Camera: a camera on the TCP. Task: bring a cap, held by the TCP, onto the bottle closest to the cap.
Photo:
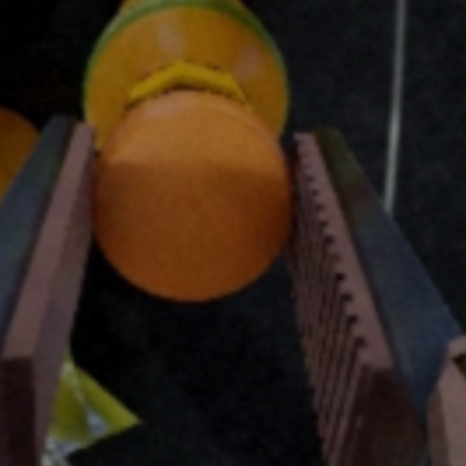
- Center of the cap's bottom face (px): [190, 184]
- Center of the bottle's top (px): [188, 147]
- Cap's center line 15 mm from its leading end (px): [192, 206]
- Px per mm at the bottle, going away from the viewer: 5.4
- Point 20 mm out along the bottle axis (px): [190, 182]
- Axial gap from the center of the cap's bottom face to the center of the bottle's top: 9.0 mm
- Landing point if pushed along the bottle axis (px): [189, 168]
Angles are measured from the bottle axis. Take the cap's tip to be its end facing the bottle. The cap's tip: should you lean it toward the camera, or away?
toward
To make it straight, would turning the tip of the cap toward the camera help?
Yes
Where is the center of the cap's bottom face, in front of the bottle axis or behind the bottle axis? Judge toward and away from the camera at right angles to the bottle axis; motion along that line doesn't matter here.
Behind
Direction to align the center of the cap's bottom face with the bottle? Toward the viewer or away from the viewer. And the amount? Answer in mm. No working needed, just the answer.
Toward, 4.1 mm
